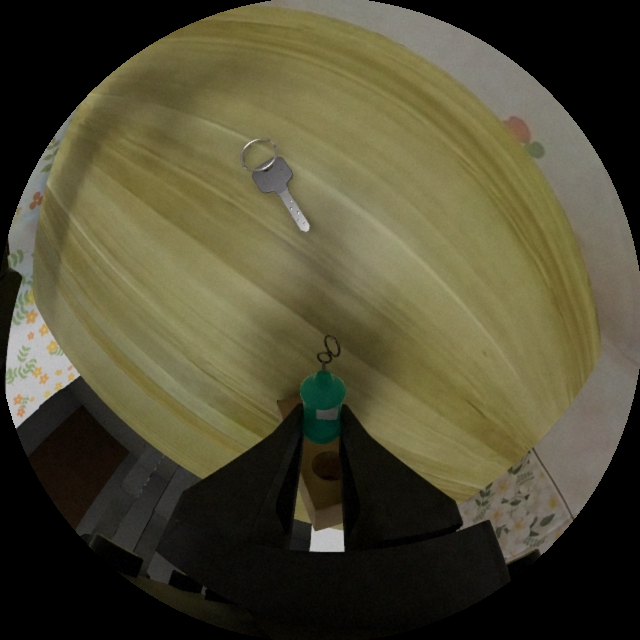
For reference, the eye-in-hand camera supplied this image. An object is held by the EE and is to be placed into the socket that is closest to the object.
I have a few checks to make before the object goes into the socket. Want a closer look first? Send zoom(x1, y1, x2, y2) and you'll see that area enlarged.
zoom(190, 270, 480, 560)
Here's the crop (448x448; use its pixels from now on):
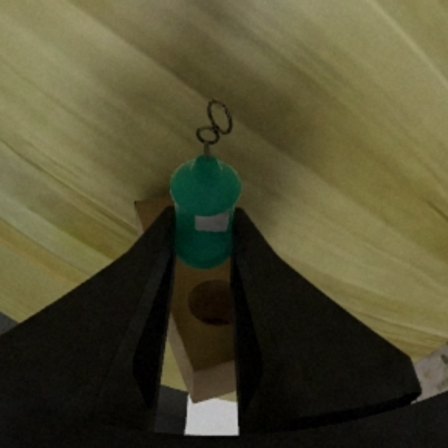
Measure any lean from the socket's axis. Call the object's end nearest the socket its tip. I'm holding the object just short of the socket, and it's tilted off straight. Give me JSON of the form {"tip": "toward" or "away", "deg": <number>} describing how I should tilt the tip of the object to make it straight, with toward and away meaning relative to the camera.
{"tip": "toward", "deg": 15}
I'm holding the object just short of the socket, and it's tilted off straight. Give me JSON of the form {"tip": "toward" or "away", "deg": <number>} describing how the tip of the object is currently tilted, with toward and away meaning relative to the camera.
{"tip": "away", "deg": 15}
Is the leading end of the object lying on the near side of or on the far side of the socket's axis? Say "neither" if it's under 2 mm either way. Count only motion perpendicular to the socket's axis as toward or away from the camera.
neither
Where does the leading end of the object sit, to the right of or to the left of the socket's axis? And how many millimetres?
6.6 mm left
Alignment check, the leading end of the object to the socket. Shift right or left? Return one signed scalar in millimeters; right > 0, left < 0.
+6.6
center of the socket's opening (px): (218, 302)
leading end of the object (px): (203, 243)
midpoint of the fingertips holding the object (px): (204, 220)
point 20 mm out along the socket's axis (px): (221, 271)
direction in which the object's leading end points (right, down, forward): [-0.01, 0.83, 0.55]
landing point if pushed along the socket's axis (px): (200, 302)
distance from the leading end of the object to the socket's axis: 6.7 mm
